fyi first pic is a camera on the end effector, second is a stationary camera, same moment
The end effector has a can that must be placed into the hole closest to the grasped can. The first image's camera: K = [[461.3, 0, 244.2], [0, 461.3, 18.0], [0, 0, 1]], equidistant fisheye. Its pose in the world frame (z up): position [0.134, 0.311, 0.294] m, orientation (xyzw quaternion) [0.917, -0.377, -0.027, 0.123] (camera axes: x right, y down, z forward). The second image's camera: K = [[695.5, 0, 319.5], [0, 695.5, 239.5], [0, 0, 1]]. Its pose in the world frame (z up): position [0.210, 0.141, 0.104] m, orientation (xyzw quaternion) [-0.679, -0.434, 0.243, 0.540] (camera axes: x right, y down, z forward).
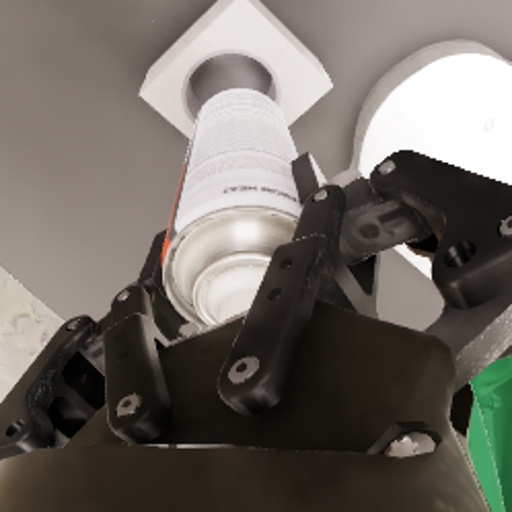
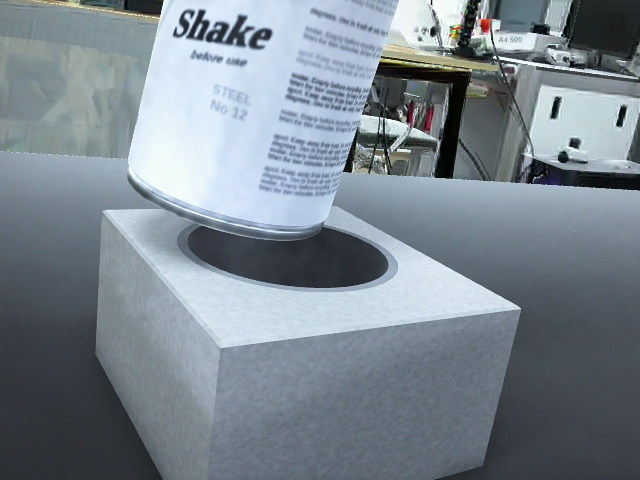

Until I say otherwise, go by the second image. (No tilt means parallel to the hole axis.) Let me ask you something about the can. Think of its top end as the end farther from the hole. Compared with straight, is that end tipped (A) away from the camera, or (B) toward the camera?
B
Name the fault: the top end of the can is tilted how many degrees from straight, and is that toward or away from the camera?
2 degrees toward the camera
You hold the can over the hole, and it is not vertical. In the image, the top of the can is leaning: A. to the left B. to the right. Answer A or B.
B
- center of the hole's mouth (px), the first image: (231, 96)
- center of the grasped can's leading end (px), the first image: (240, 130)
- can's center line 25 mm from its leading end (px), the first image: (240, 145)
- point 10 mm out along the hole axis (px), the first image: (231, 103)
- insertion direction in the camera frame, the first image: [-0.04, -0.25, 0.97]
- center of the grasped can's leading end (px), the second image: (227, 199)
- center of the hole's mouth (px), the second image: (289, 248)
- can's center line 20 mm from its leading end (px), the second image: (247, 125)
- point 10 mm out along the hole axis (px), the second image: (293, 213)
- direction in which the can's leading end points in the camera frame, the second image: [-0.30, 0.90, 0.31]
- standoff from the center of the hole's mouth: 11.5 mm
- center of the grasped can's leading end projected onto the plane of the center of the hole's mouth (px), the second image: (222, 240)
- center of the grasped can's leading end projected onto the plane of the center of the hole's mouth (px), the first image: (239, 121)
